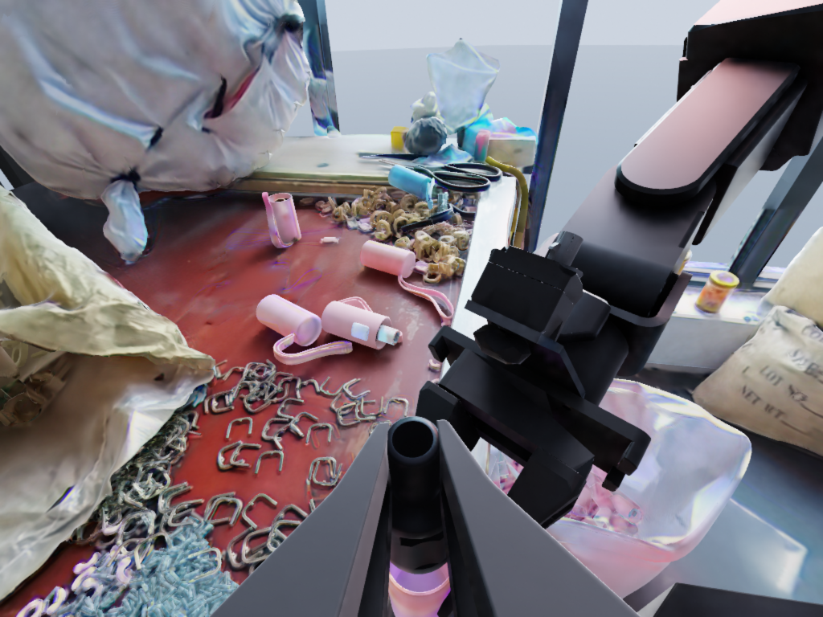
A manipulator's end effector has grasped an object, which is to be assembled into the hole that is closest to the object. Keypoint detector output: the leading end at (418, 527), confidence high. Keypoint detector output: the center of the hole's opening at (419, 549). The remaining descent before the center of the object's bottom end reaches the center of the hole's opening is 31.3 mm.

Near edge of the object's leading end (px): (420, 575)
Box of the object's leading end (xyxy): [378, 488, 459, 575]
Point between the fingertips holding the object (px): (413, 438)
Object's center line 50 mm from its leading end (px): (413, 444)
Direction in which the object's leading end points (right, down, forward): [0.04, 0.79, 0.62]
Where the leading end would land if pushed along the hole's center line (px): (419, 560)
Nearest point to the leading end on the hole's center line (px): (418, 515)
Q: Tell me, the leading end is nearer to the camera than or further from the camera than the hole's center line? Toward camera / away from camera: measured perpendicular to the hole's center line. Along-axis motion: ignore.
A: Nearer
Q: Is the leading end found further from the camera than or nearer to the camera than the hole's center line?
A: Nearer
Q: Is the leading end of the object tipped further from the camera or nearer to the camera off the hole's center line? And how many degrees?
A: Nearer, 1 degree
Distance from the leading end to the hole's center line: 3.9 mm
